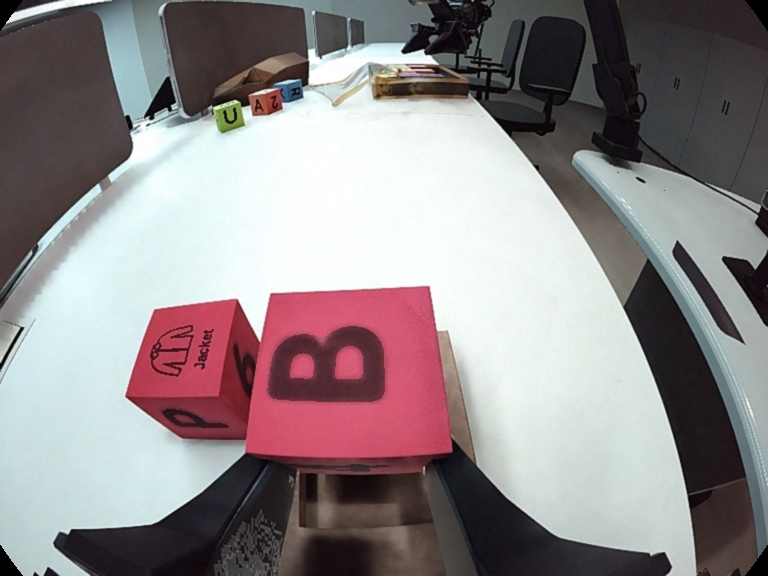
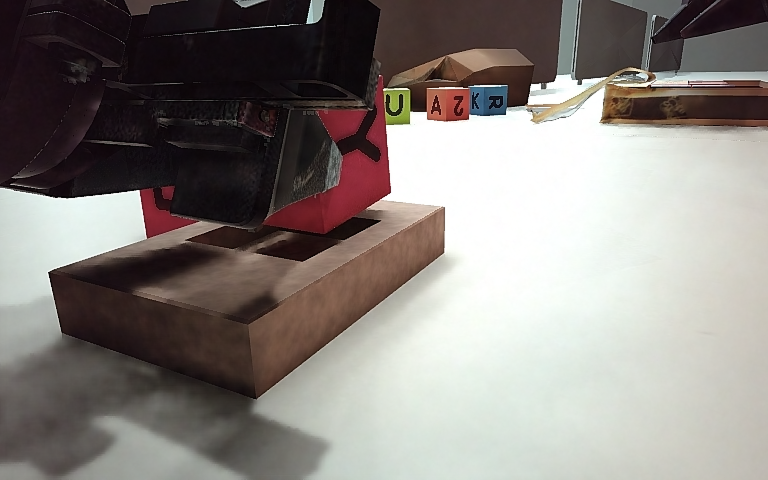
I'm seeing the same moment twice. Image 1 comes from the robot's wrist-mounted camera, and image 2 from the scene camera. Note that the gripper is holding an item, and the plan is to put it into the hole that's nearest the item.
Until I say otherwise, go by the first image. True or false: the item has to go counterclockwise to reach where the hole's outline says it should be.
True.
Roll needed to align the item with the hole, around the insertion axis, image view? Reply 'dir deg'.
ccw 2
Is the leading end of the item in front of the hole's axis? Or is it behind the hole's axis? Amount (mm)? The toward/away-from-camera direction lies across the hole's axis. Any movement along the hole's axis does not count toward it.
Behind, 18.4 mm
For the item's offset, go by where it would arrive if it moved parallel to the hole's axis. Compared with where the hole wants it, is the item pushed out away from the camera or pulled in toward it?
Pushed out
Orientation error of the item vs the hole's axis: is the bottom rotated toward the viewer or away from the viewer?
Away
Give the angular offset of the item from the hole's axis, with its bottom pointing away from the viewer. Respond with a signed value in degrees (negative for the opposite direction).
6
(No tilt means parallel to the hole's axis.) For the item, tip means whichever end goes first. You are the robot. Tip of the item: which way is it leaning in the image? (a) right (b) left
a
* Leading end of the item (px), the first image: (362, 413)
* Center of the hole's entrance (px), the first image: (368, 460)
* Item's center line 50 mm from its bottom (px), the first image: (345, 363)
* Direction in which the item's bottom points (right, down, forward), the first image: [0.03, 0.62, 0.79]
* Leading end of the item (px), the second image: (311, 205)
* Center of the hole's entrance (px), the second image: (287, 229)
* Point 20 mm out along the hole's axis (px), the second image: (283, 180)
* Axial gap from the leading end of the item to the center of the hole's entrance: 5.6 mm
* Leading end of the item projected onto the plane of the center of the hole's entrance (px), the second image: (312, 218)
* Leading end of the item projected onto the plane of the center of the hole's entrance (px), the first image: (363, 418)
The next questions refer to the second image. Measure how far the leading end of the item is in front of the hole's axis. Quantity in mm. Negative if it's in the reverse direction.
-15.4
